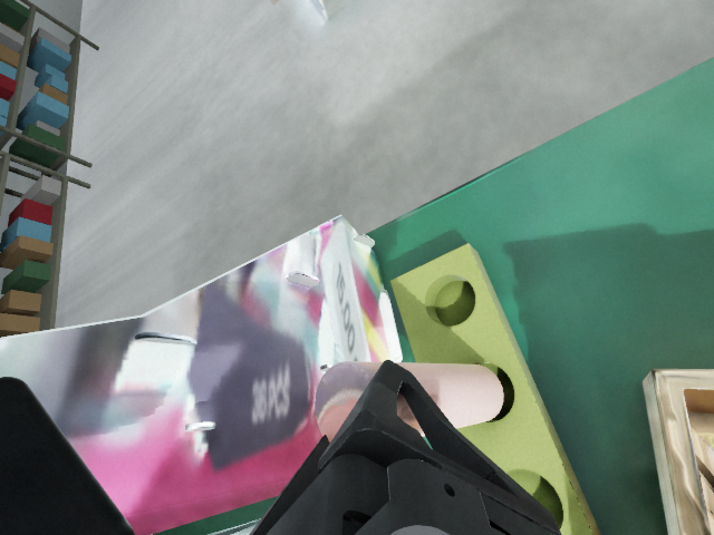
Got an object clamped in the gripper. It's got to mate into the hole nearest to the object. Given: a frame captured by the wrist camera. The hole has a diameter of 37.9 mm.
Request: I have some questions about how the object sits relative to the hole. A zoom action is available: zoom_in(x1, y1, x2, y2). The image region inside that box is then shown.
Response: zoom_in(390, 320, 560, 490)
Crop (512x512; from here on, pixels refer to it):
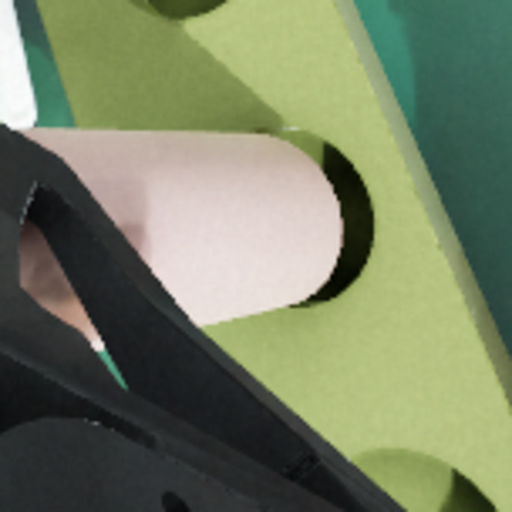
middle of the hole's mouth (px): [282, 215]
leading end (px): [261, 218]
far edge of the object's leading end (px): [185, 223]
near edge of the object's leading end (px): [343, 213]
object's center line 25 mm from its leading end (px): [208, 223]
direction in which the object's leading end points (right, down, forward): [0.65, 0.19, 0.74]
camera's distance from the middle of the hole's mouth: 28.4 cm
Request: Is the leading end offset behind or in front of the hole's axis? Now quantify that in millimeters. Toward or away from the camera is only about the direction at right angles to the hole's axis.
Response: behind, 3.2 mm
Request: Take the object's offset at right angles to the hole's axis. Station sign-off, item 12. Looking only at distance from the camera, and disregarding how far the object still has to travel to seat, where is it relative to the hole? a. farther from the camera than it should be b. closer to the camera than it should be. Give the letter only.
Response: a
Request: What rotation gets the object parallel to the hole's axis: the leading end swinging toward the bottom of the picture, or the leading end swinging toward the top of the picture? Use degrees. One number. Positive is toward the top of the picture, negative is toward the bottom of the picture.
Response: -1
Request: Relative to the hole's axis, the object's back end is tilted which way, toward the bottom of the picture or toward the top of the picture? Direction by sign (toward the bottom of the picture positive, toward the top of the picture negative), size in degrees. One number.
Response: 1
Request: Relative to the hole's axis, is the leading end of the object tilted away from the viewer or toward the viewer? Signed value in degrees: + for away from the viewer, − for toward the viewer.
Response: -9
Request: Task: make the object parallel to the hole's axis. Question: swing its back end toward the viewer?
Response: yes
